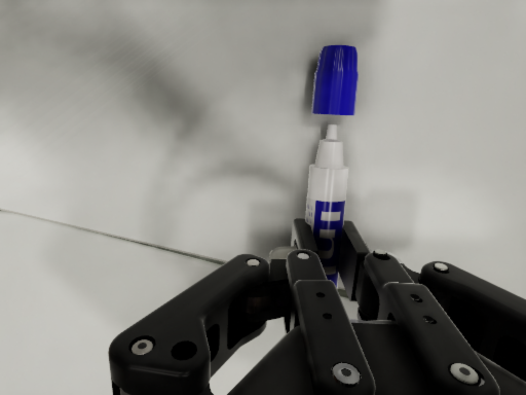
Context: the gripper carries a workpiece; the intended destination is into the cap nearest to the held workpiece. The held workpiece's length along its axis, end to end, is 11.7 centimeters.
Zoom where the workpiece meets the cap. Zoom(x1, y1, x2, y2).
zoom(290, 90, 400, 200)
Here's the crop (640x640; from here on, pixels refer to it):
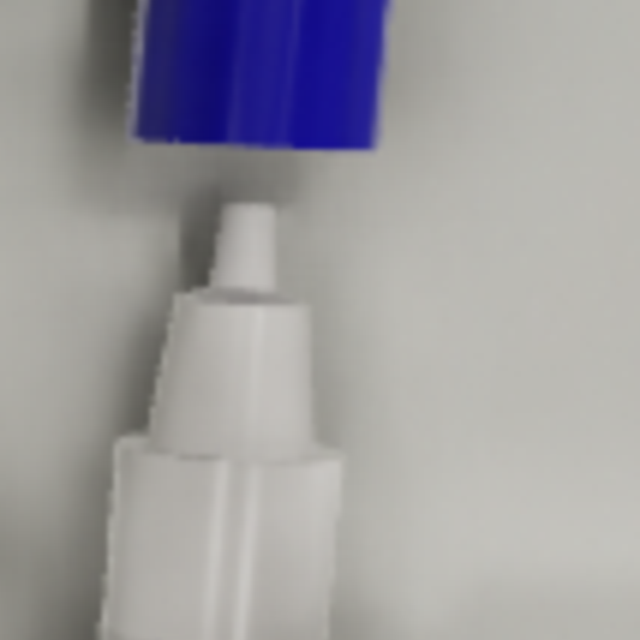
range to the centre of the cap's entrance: 15.6 cm
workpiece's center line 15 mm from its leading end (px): [232, 403]
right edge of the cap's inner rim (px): [354, 151]
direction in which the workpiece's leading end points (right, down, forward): [0.04, -0.97, -0.22]
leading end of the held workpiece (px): [249, 205]
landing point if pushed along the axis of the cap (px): [255, 146]
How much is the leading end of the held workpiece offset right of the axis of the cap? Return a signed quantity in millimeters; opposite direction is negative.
0.3
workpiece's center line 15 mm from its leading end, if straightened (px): [230, 402]
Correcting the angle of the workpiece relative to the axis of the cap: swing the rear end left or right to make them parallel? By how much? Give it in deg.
0.4° left
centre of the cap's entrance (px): [251, 146]
